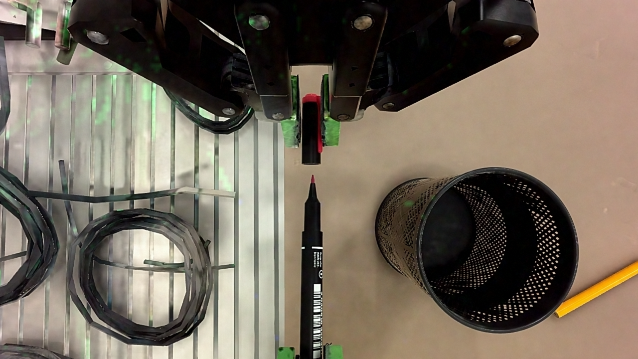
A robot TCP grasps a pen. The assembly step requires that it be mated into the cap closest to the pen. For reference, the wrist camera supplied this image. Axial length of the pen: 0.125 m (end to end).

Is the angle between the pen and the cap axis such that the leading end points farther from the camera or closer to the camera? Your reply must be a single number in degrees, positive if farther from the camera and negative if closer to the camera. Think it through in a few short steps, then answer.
If it were straight, the pen would be seen about 87° from end-on
It's seen about 73° from end-on
Its tail end leans 87 - 73 = 14° closer to the camera, so its leading end points farther from the camera
=> 14

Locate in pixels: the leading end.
(312, 174)

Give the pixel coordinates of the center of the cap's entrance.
(311, 164)

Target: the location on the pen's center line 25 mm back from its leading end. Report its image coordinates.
(312, 220)

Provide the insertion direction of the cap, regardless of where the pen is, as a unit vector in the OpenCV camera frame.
[0.00, -1.00, 0.04]

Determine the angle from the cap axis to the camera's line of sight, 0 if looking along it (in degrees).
85

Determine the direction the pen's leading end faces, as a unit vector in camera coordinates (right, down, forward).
[0.00, -0.96, 0.28]

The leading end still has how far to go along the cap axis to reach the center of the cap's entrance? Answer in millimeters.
6.1 mm

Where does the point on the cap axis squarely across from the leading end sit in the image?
(311, 175)

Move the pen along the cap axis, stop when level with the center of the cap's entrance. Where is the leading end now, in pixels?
(312, 163)
